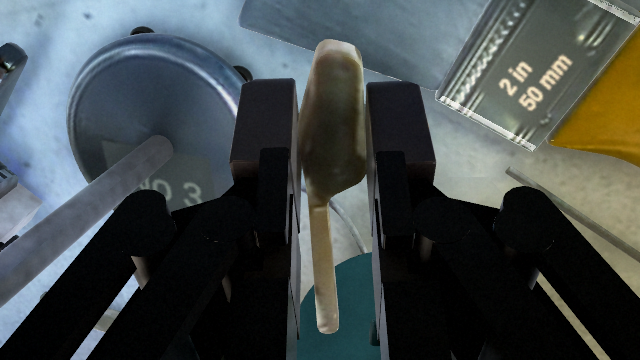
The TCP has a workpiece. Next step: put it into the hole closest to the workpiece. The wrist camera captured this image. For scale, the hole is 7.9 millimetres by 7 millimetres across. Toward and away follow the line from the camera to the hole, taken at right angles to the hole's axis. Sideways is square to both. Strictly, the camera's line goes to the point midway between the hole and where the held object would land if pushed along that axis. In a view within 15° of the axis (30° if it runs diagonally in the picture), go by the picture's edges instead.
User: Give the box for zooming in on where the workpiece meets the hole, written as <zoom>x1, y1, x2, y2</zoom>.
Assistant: <zoom>260, 160, 460, 360</zoom>
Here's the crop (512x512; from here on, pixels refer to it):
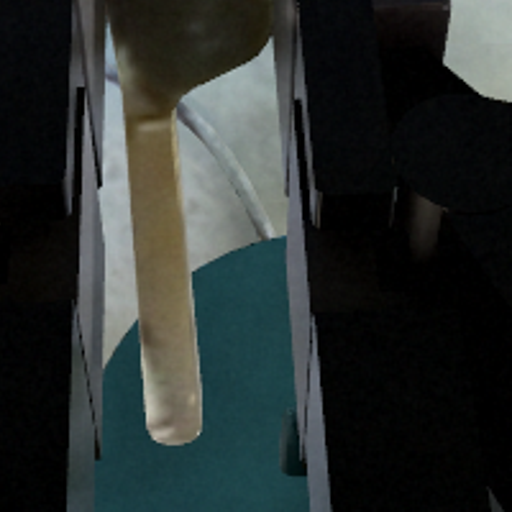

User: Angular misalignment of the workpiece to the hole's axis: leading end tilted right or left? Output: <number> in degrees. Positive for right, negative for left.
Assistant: -14

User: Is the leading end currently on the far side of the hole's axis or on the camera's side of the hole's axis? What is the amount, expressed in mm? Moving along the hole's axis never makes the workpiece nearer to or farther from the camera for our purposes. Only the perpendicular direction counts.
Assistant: camera's side, 7.0 mm

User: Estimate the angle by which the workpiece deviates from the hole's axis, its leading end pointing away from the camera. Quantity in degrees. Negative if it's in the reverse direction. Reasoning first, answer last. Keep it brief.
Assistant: Leading end at (175, 423)
30 mm back along its center line: (155, 165)
If it were straight, that would be at (83, 248)
The difference has a component of 56.3 px away from the camera
At about 11.37 px/mm, that's 56.3 / 11.37 = 5.0 mm
Its back end leans asin(5.0 / 30) = 10° that way, so its leading end points towards the camera
So: -10

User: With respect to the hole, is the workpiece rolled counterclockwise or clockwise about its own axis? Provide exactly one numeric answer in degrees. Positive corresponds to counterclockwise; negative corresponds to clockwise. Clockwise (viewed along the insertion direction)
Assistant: 9

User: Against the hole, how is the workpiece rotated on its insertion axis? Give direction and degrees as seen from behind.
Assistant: Anticlockwise 9°
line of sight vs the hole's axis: 24°
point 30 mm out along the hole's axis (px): (263, 305)
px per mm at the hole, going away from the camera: 9.0
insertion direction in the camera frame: [0.23, 0.60, 0.77]
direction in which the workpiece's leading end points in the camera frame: [0.06, 0.79, 0.62]
